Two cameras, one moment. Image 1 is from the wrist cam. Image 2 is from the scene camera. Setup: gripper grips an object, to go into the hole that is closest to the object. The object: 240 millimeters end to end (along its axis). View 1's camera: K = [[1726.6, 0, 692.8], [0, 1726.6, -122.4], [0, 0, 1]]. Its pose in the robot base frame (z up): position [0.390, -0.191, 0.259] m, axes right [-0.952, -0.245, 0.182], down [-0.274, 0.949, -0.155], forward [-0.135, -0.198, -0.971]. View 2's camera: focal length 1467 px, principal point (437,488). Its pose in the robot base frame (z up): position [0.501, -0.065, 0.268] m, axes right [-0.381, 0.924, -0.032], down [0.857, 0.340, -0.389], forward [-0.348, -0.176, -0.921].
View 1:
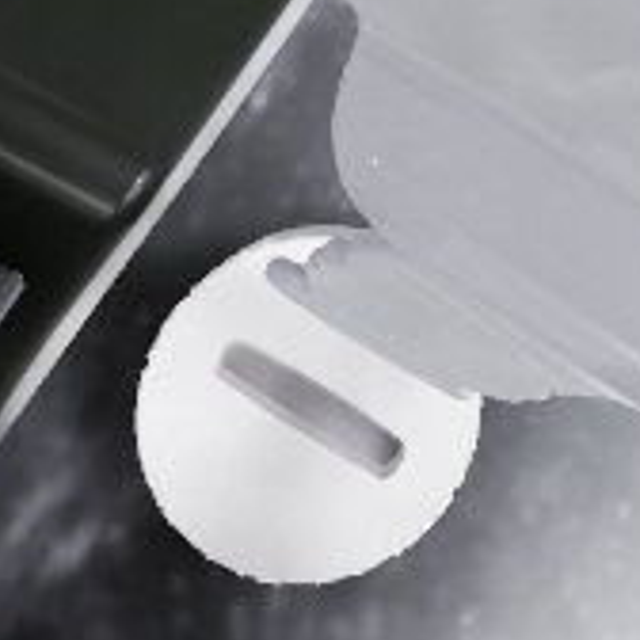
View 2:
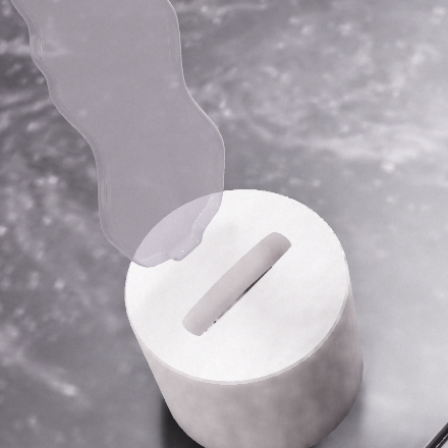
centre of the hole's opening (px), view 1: (311,408)
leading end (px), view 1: (351,325)
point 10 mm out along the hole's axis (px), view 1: (308,420)
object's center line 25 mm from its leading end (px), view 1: (386,320)
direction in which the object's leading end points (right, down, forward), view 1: [-0.34, 0.26, 0.91]
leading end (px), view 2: (187,252)
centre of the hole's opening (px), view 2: (236,282)
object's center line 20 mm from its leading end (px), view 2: (157,175)
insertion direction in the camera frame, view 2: [0.03, 0.39, 0.92]
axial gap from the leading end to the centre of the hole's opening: 1.2 mm
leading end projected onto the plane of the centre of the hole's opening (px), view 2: (188,256)
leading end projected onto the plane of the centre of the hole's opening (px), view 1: (351,324)

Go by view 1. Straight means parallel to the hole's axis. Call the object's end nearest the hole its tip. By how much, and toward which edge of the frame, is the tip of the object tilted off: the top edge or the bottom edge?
6° toward the bottom edge

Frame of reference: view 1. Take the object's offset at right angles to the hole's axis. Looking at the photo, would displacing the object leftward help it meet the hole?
Yes

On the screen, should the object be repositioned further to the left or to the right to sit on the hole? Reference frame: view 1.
It should be repositioned further to the left.

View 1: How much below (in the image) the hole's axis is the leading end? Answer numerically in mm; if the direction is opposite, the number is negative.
-9.9

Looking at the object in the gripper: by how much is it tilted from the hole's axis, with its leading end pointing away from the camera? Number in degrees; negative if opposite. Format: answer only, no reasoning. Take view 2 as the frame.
-11

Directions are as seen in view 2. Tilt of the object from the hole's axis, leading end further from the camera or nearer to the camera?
nearer

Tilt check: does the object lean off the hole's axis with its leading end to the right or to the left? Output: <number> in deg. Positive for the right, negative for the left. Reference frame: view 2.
1

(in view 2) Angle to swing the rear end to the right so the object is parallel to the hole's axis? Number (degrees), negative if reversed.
1

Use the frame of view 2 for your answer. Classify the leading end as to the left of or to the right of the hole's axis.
left

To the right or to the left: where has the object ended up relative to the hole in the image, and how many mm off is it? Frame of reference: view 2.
To the left, 6.8 mm
